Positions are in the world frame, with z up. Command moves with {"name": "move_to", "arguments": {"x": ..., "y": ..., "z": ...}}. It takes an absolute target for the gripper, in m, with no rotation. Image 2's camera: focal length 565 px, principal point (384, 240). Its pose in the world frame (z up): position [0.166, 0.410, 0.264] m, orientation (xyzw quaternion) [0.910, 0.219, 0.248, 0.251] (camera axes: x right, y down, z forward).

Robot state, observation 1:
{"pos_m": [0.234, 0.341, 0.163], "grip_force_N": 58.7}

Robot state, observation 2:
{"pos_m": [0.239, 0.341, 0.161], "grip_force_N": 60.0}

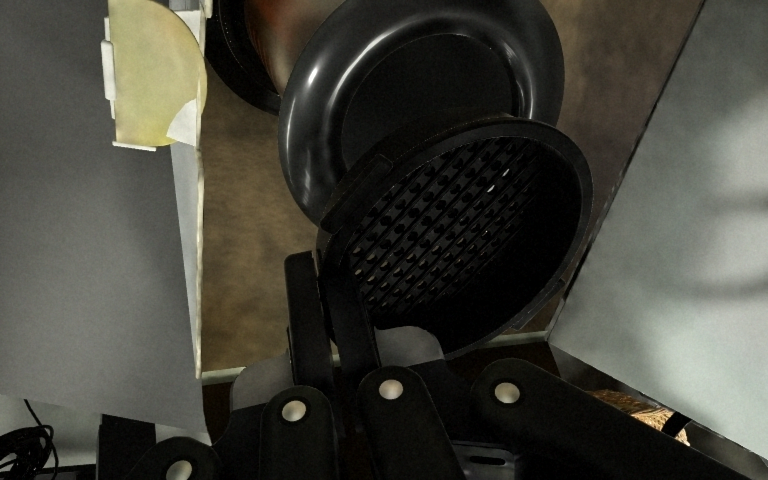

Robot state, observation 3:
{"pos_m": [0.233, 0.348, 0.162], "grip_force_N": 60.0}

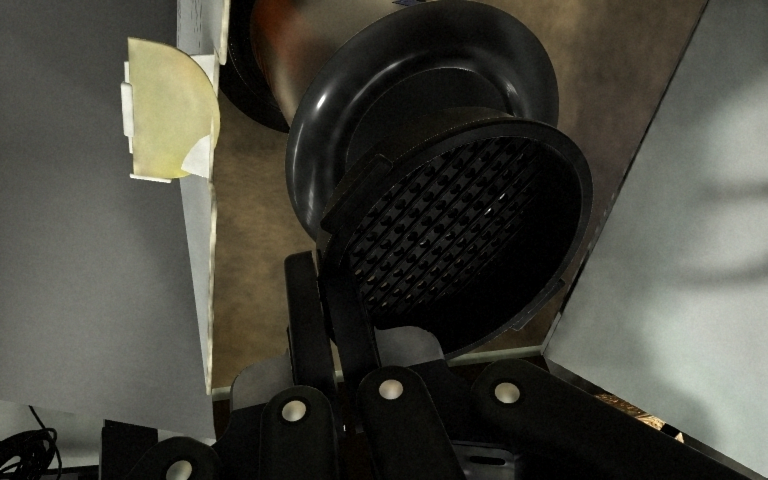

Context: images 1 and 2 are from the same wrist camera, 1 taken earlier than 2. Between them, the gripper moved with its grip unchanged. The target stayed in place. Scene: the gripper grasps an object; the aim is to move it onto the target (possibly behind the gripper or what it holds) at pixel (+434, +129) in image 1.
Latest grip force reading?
60.0 N

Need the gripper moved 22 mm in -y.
{"name": "move_to", "arguments": {"x": 0.233, "y": 0.326, "z": 0.162}}

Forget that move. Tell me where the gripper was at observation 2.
[0.239, 0.341, 0.161]
